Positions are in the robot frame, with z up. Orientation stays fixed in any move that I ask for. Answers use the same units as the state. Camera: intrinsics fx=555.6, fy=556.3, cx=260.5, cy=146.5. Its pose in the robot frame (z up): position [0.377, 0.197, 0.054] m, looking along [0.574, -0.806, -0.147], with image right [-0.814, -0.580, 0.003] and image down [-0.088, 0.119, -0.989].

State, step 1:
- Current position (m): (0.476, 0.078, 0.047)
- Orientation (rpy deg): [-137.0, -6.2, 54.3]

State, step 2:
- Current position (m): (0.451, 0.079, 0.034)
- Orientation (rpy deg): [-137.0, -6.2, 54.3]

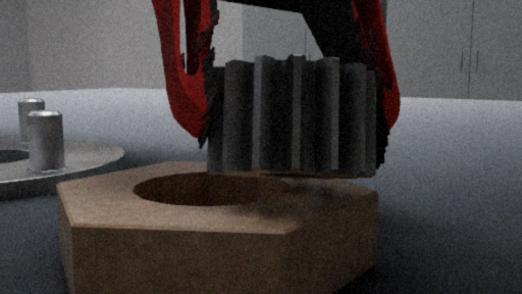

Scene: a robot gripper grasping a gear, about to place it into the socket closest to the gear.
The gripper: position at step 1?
(0.476, 0.078, 0.047)
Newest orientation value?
[-137.0, -6.2, 54.3]
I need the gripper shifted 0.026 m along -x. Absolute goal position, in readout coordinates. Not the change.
(0.425, 0.079, 0.034)
